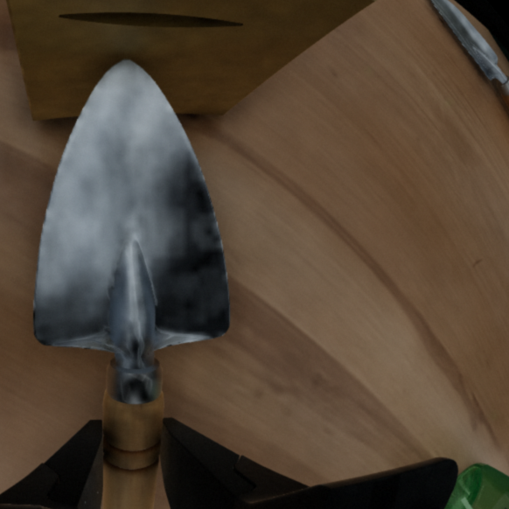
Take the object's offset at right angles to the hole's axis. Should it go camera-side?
Yes.
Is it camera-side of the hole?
No.
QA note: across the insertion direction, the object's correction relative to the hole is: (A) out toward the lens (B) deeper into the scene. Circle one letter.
A
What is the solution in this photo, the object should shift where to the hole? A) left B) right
B
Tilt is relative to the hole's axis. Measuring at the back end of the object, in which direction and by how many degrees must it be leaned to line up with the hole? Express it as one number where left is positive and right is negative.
-6°
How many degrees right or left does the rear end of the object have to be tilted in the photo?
6° right.
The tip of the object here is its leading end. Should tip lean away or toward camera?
away
